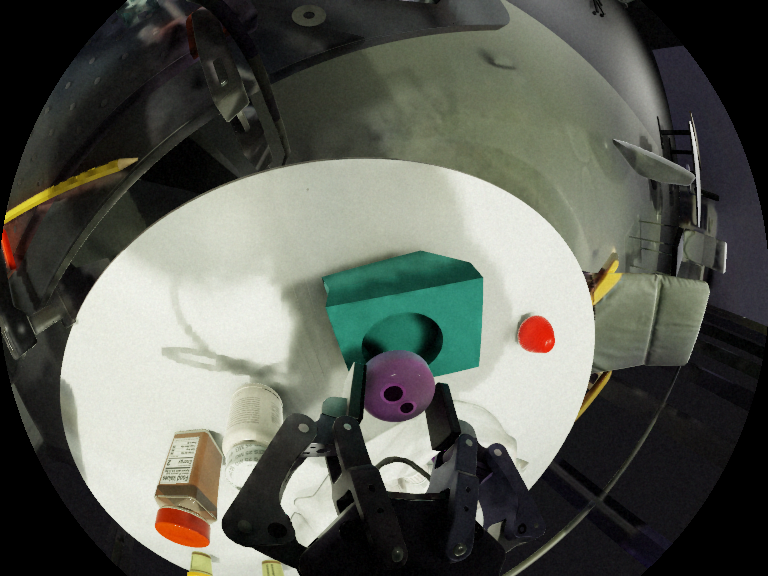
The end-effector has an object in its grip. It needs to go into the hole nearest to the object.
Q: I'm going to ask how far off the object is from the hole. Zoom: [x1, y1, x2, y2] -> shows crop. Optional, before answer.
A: [330, 250, 530, 450]
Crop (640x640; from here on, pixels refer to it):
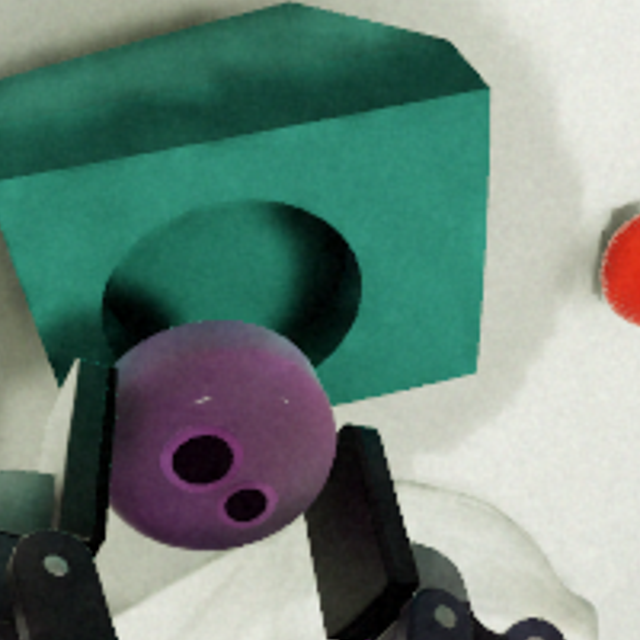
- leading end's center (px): (205,419)
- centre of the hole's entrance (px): (232,309)
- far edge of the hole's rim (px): (244,397)
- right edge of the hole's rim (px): (362,285)
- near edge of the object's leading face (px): (185,318)
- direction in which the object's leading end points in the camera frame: [-0.11, -0.25, 0.96]
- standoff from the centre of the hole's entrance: 13.7 mm
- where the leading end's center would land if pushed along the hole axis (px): (199,369)
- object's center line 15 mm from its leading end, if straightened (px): (214,480)
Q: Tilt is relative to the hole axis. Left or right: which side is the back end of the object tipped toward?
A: Right
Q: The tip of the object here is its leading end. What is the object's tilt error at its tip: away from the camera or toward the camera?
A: The tip is off by 14° away from the camera.
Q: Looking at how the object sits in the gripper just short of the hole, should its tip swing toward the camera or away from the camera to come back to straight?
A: Its tip should swing 14° toward the camera.
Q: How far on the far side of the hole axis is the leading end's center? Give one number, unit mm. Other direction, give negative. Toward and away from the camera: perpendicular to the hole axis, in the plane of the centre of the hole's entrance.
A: +15.1
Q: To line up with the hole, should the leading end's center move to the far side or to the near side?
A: near side
